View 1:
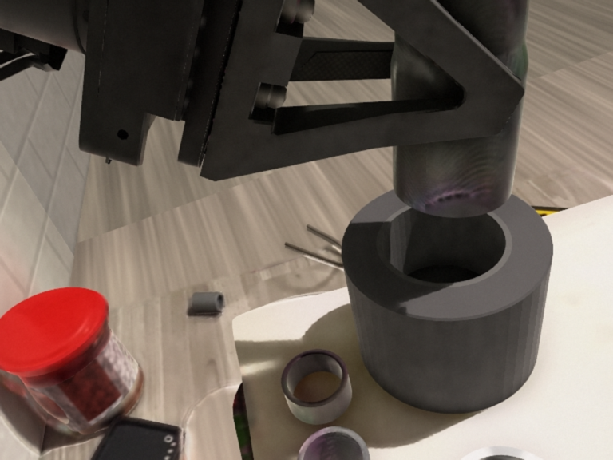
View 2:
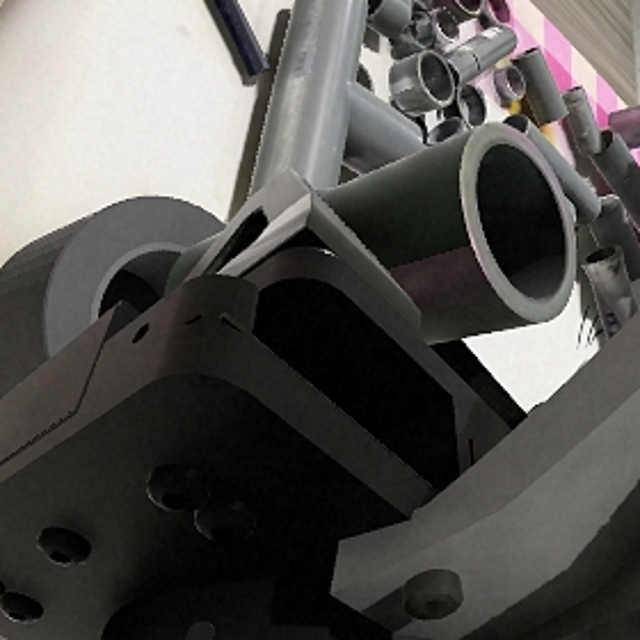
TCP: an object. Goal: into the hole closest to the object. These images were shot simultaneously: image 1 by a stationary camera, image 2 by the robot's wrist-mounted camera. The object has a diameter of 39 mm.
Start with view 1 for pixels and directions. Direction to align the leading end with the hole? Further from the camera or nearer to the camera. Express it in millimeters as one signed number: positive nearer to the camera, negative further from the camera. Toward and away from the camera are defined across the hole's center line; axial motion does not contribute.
0

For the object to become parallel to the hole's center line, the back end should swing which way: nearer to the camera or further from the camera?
nearer

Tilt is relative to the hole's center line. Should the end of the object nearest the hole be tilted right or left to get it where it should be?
right

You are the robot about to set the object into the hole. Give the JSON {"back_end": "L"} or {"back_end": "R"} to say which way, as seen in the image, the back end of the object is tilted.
{"back_end": "R"}
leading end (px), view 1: (451, 184)
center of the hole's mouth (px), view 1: (442, 239)
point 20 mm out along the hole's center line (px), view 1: (440, 197)
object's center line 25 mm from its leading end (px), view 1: (454, 116)
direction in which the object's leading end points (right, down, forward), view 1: [0.12, 0.79, 0.61]
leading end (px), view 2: (229, 310)
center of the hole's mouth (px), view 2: (168, 327)
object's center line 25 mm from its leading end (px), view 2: (291, 292)
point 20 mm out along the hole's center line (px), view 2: (208, 321)
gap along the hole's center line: 25 mm
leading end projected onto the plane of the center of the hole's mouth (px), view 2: (176, 318)
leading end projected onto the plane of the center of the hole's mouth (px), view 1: (451, 239)

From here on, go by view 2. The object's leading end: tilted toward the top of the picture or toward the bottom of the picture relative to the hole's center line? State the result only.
down

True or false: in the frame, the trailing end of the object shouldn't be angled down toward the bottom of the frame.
False
